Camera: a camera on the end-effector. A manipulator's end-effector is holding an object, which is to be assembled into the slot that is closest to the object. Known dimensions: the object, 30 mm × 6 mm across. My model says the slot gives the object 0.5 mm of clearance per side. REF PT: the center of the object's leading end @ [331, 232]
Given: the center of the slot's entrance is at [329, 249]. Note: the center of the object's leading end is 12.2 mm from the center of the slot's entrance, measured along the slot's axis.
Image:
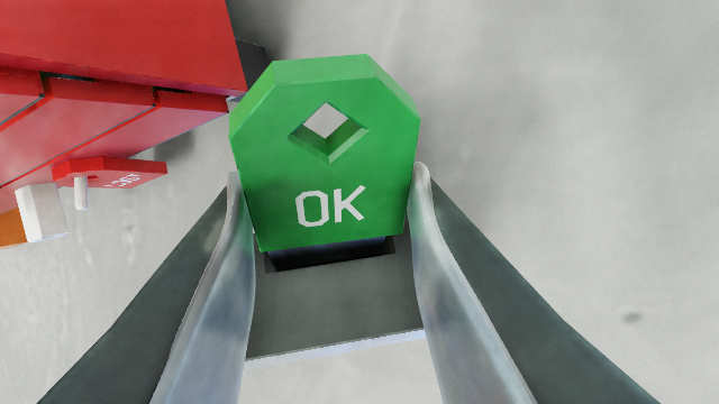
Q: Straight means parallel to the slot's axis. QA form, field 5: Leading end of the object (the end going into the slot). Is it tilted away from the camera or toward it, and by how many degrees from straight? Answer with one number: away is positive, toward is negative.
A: -17°

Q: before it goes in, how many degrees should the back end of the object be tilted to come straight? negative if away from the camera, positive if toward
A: +17°

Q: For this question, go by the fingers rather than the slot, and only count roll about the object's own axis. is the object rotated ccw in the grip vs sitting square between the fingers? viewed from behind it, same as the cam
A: yes

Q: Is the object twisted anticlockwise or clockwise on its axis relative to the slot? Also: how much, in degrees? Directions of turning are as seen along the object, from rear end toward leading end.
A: Clockwise, 1°

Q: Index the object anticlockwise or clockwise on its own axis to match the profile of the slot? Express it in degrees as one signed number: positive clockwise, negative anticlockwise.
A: -1

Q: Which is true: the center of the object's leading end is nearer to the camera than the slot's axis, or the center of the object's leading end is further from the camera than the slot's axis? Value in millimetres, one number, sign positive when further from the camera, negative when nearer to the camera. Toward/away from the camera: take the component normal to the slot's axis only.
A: 0

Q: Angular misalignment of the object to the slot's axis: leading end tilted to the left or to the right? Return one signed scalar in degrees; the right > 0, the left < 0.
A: 1

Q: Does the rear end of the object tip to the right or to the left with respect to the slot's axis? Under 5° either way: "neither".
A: neither

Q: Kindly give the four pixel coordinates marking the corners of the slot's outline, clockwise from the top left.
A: [262, 244], [390, 225], [396, 253], [265, 273]

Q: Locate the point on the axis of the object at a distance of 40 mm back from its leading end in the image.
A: [322, 67]

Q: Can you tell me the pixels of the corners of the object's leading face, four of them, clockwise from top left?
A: [259, 229], [396, 212], [403, 234], [260, 253]

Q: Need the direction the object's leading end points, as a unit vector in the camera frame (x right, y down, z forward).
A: [-0.02, 0.64, 0.77]

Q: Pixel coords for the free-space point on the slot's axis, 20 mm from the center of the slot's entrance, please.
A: [329, 220]
